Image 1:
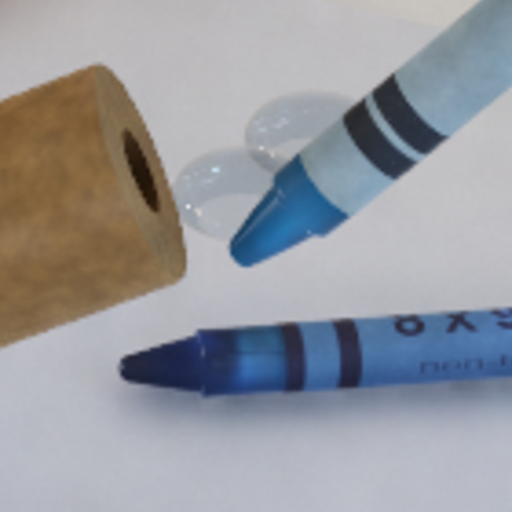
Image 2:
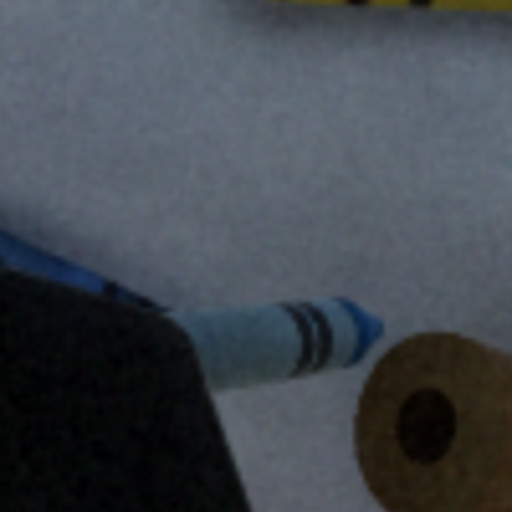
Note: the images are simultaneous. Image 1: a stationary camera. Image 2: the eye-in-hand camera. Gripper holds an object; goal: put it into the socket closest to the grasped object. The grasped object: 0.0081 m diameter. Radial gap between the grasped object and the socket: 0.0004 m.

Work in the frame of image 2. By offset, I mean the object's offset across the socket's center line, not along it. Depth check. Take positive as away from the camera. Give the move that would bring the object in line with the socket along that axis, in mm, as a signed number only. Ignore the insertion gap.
-7.3

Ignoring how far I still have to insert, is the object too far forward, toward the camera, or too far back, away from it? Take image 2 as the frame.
It's too far back.

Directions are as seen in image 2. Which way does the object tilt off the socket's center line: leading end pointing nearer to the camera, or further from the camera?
further

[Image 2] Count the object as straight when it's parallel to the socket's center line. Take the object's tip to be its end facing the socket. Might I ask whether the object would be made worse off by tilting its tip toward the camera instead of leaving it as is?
No

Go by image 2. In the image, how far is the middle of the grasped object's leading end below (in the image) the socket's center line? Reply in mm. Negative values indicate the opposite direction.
-9.0

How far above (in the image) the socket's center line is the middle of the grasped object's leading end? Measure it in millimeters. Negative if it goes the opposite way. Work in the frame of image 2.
9.0
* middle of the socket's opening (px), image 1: [140, 171]
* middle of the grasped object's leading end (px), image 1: [234, 259]
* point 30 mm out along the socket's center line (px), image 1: [432, 60]
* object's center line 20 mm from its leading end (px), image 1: [387, 133]
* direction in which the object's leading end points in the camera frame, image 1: [-0.69, 0.63, 0.36]
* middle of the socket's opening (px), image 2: [426, 425]
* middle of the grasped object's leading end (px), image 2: [375, 327]
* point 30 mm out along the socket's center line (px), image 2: [247, 373]
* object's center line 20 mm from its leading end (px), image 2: [291, 339]
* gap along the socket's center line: 4.8 mm
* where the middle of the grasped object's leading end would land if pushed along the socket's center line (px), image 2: [400, 336]
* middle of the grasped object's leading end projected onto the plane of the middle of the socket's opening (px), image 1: [188, 276]

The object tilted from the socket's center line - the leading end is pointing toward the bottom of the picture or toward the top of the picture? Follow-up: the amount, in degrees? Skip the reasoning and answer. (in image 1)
18 degrees down

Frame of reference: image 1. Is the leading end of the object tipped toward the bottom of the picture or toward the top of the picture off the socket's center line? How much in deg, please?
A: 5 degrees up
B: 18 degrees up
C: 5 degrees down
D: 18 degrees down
D

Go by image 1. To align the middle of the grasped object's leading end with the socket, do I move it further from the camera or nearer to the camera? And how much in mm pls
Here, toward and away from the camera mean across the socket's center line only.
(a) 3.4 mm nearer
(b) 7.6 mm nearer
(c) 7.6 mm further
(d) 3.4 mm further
a

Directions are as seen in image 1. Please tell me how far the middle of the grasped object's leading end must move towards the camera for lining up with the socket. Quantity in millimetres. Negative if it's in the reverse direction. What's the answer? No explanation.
3.4
